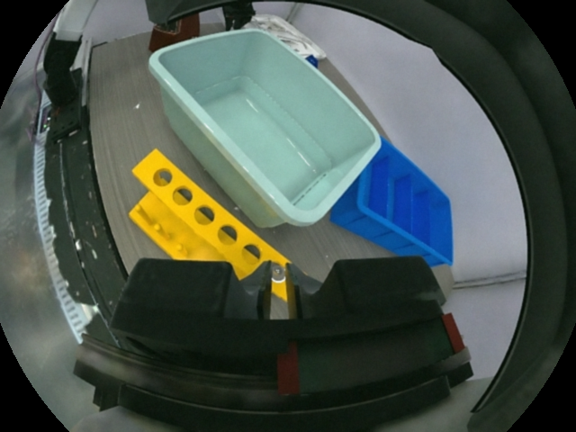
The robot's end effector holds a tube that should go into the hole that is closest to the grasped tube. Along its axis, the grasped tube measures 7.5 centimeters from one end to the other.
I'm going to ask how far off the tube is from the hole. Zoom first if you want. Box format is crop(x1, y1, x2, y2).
crop(240, 240, 340, 340)
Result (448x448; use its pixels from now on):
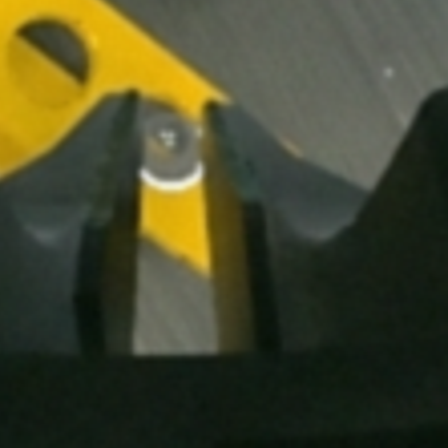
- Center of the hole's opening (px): (159, 139)
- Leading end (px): (167, 137)
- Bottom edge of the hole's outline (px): (163, 184)
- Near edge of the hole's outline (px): (115, 143)
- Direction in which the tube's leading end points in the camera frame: [-0.05, 0.23, 0.97]
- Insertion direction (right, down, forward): [-0.40, 0.27, 0.88]

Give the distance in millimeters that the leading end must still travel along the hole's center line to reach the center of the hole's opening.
Hard to tell from this far: probably 0 to 13 mm. A closer look would help.
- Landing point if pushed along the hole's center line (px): (159, 138)

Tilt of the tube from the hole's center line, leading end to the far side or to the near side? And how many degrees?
21° to the far side

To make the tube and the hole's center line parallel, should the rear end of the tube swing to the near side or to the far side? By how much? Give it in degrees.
21° to the far side

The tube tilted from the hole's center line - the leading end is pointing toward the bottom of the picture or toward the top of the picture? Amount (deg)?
2° up

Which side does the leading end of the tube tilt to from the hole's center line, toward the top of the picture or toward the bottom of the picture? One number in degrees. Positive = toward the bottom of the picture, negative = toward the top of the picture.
-2
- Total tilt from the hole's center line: 21°
